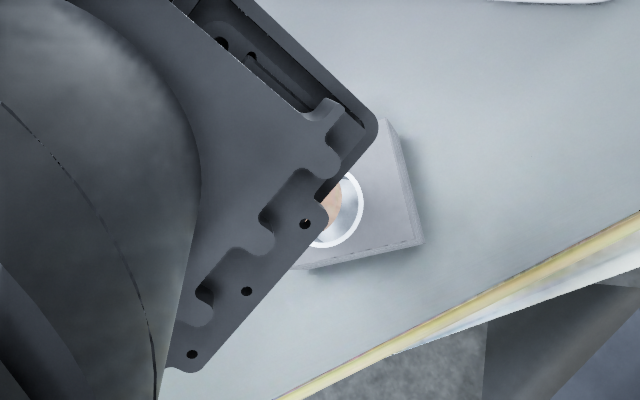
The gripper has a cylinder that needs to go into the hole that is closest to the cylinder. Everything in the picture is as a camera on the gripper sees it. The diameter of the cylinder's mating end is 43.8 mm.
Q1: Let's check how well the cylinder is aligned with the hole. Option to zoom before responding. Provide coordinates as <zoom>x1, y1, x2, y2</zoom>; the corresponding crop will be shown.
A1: <zoom>280, 120, 440, 280</zoom>
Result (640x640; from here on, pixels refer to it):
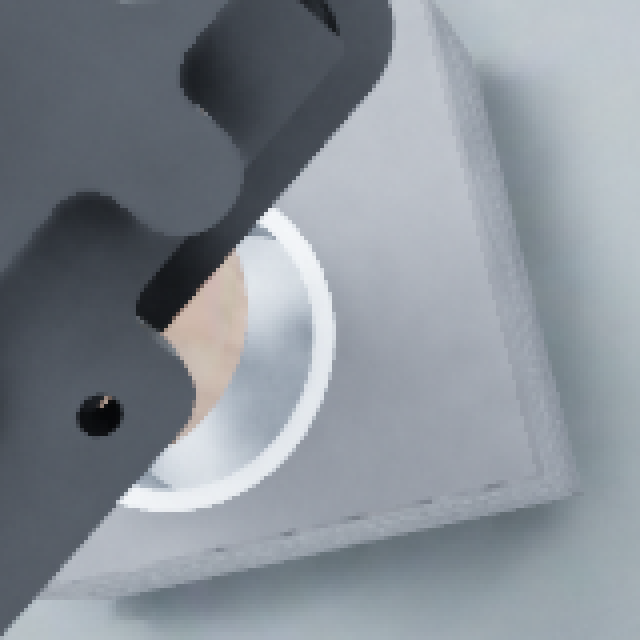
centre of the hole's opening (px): (172, 343)
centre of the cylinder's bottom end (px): (109, 319)
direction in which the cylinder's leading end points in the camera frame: [0.41, 0.19, 0.89]
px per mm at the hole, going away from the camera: 5.8
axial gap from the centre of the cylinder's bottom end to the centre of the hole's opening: 18 mm
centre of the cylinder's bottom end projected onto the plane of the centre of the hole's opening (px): (158, 338)
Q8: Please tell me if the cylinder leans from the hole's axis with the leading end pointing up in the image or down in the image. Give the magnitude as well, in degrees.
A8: 1° down
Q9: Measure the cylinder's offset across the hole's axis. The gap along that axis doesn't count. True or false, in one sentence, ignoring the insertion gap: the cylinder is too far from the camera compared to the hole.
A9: True, it is too far from the camera.
